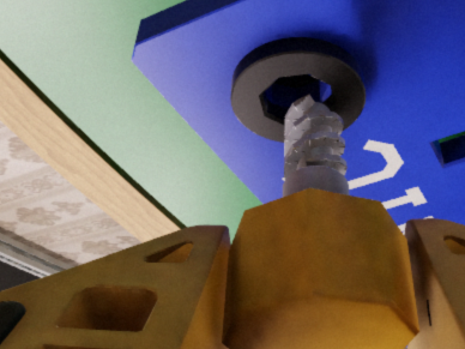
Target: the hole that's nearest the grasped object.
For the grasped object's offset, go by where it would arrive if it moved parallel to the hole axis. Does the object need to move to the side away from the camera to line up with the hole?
No

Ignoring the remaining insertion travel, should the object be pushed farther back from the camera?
No.

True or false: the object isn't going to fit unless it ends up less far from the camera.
True

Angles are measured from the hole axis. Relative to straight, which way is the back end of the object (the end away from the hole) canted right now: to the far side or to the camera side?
Camera side

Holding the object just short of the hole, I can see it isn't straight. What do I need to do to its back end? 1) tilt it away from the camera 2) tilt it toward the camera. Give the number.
1

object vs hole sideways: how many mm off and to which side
2.6 mm, right

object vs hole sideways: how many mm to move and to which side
2.6 mm, left
